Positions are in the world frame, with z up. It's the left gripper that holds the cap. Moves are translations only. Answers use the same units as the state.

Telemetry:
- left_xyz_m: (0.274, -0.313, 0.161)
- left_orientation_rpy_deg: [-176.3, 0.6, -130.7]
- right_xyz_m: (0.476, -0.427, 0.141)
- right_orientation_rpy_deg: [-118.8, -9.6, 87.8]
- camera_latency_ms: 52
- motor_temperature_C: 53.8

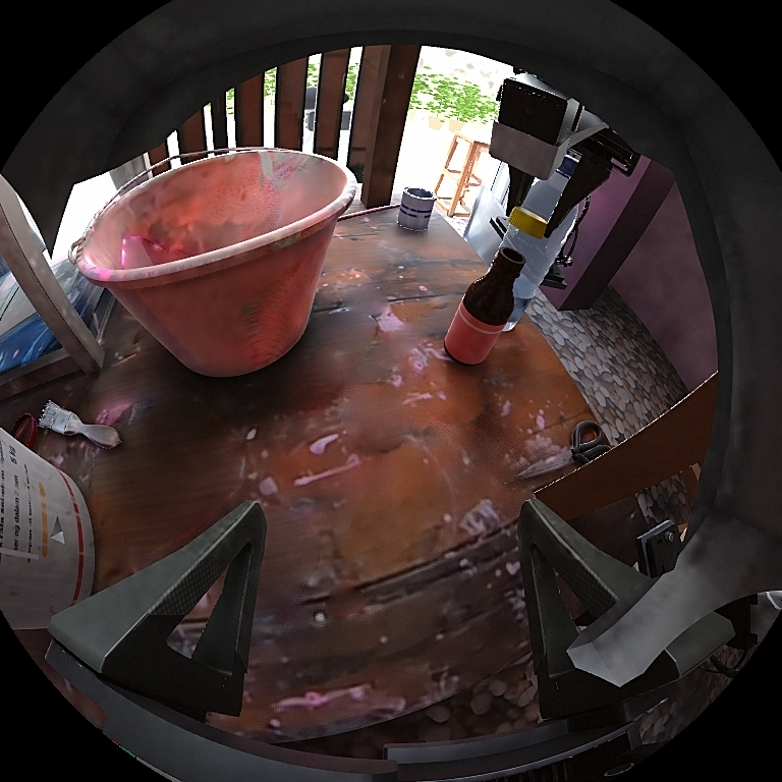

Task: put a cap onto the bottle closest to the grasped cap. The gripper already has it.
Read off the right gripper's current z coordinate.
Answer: 0.141 m
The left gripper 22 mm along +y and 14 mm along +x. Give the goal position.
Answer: (0.288, -0.291, 0.161)
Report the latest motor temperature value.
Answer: 53.8 C
